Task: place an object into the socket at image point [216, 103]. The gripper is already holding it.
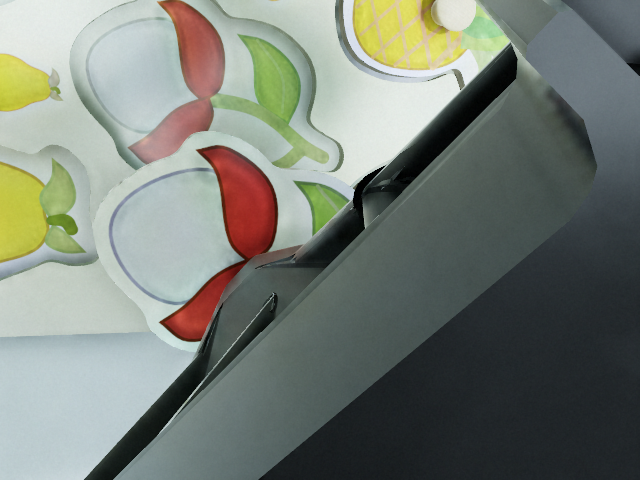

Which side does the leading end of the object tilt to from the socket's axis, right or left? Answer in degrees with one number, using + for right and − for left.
4.5
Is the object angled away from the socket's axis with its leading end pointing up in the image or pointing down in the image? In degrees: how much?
Up, 1.1 degrees
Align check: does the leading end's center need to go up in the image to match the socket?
Yes
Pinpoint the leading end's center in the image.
[260, 263]
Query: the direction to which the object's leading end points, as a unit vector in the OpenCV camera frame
[-0.29, -0.19, 0.94]
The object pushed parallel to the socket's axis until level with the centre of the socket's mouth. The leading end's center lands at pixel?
[224, 238]
